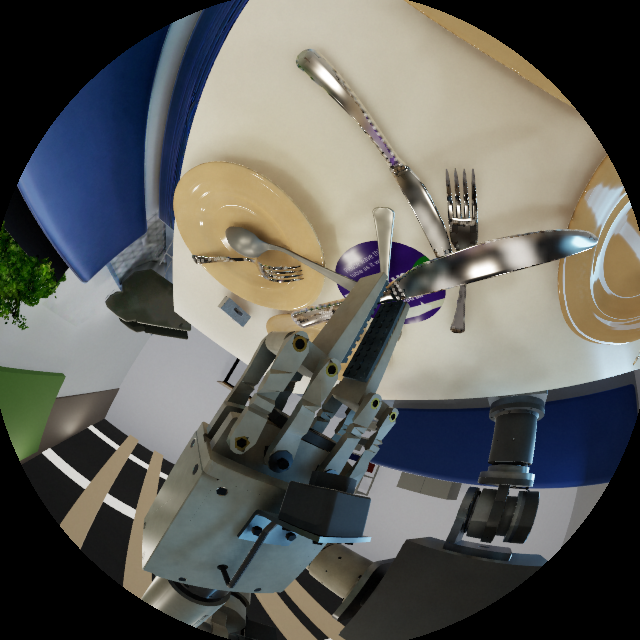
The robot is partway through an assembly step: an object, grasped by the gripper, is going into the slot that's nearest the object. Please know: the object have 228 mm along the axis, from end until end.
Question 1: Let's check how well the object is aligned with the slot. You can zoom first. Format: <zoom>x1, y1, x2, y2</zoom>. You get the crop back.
<zoom>210, 260, 360, 410</zoom>
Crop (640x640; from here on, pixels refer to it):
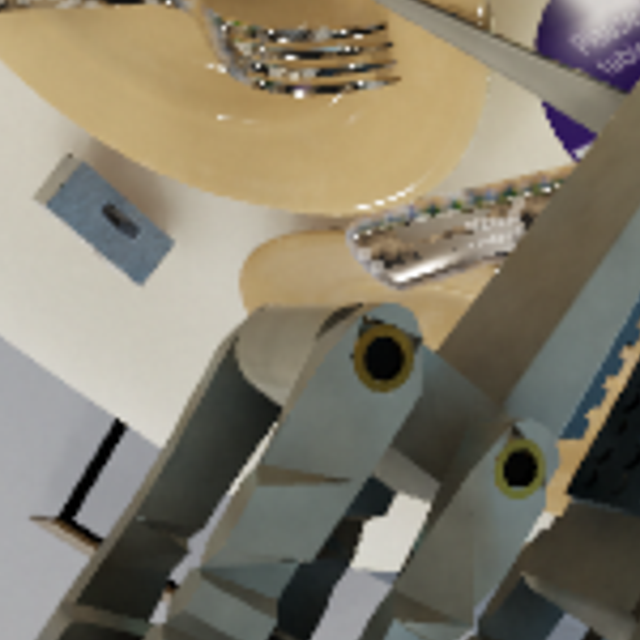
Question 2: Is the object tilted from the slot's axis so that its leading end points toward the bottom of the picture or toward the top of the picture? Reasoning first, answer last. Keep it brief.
Leading end at (363, 260)
50 mm back along its center line: (510, 215)
If it were straight, that would be at (494, 295)
The difference has a component of 75.7 px toward the top of the picture
At about 5.54 px/mm, that's 75.7 / 5.54 = 13.7 mm
Its rear end leans asin(13.7 / 50) = 16° that way, so its leading end points toward the bottom of the picture
Answer: down
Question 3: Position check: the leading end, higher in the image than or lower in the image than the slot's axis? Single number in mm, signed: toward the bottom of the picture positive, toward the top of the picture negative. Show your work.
Leading end at (363, 260), slot at (120, 221)
Gap along the axis ≈ 231.6 mm
Pushed straight in, it lands at (118, 194)
Its miss has a component of 26.6 px toward the top of the picture
Scale that way ≈ 2.29 px/mm
Offset = 26.6 / 2.29 = 11.6 mm
Answer: -11.6
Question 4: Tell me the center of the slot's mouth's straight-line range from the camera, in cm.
43.4 cm
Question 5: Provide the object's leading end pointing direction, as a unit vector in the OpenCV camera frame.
[-0.61, 0.16, 0.77]
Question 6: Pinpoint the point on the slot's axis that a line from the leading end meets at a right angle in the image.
(366, 311)
